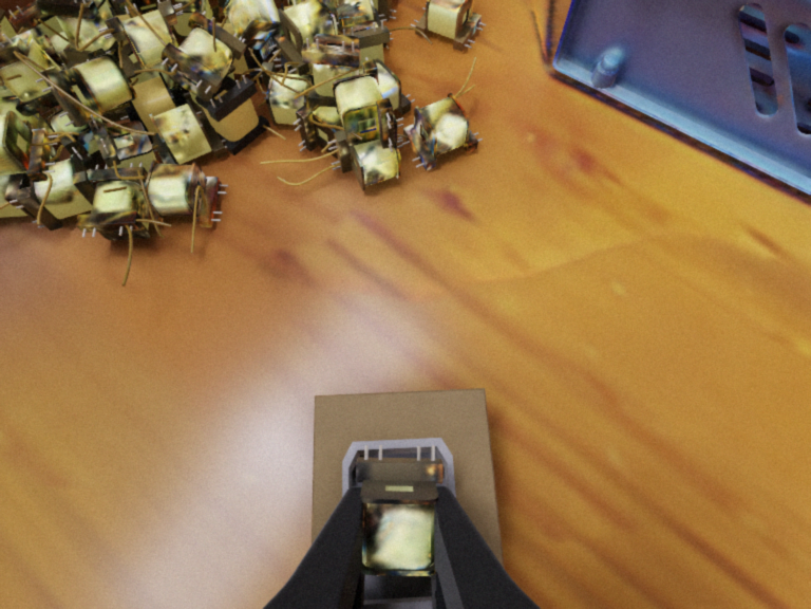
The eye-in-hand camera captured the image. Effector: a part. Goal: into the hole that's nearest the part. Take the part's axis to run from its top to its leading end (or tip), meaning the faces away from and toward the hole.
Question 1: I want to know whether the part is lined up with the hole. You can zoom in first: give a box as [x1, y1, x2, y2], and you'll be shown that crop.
[280, 349, 540, 609]
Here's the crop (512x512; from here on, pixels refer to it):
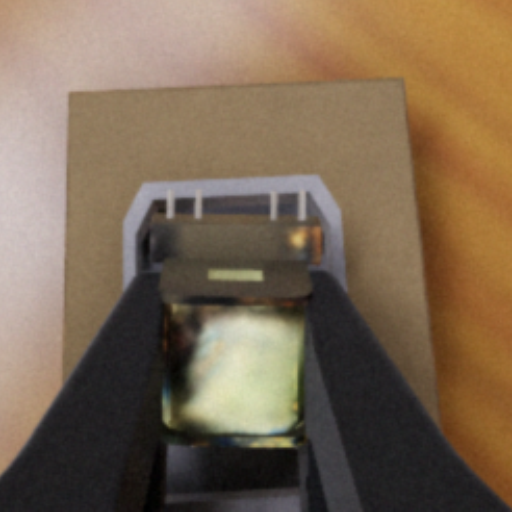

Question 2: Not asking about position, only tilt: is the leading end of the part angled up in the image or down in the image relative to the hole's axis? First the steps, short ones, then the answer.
Leading end at (234, 311)
10 mm back along its center line: (234, 351)
If it were straight, that would be at (233, 306)
The difference has a component of 45.3 px down in the image
At about 11.55 px/mm, that's 45.3 / 11.55 = 3.9 mm
Its top leans asin(3.9 / 10) = 23° that way, so its leading end points up in the image
Answer: up

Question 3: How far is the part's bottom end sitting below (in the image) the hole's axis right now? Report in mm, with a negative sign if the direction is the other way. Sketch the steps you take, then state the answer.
Leading end at (234, 311), hole at (237, 339)
Gap along the axis ≈ 9.2 mm
Pushed straight in, it lands at (234, 316)
Its miss has a component of 23.1 px up in the image
Scale that way ≈ 9.79 px/mm
Offset = 23.1 / 9.79 = 2.4 mm
Answer: -2.4

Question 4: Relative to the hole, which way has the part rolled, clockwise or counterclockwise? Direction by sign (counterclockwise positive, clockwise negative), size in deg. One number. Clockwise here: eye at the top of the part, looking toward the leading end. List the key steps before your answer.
Across its leading end, its midline runs from (151, 310) to (317, 312)
Matched to the hole, that would run from (151, 315) to (317, 307)
So it's rolled about 4° clockwise
Answer: -4

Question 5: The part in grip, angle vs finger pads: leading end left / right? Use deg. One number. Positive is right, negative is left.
1

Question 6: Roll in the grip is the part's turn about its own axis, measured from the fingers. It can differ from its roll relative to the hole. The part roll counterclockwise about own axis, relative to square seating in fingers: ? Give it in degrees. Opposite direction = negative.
-1
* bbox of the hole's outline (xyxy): [135, 191, 350, 504]
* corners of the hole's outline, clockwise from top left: (135, 200), (327, 191), (350, 493), (136, 504)
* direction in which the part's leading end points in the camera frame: [-0.01, 0.01, 1.00]
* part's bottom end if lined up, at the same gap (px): (237, 336)
